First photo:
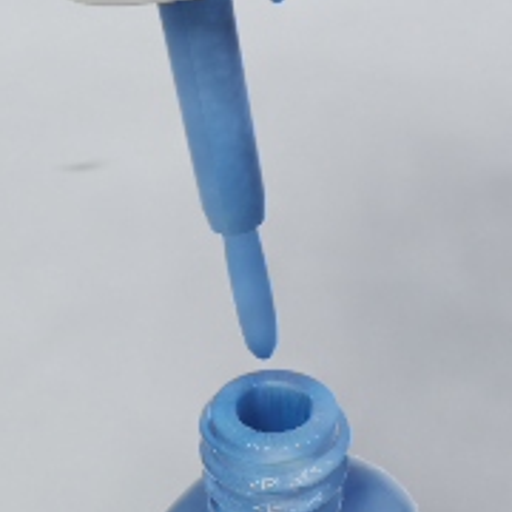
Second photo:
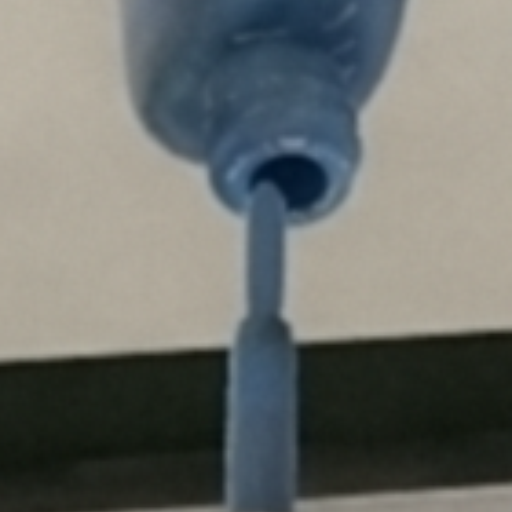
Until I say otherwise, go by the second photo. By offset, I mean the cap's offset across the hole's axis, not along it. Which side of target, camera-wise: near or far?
Near.
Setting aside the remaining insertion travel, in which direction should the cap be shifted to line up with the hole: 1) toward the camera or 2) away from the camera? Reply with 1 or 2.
2
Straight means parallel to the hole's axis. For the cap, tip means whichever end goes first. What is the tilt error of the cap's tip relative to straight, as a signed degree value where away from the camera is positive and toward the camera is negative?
-7°
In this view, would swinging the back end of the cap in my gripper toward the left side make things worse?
Yes
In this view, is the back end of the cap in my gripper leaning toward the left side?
Yes
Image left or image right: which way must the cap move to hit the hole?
Image right
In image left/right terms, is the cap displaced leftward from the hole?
Yes
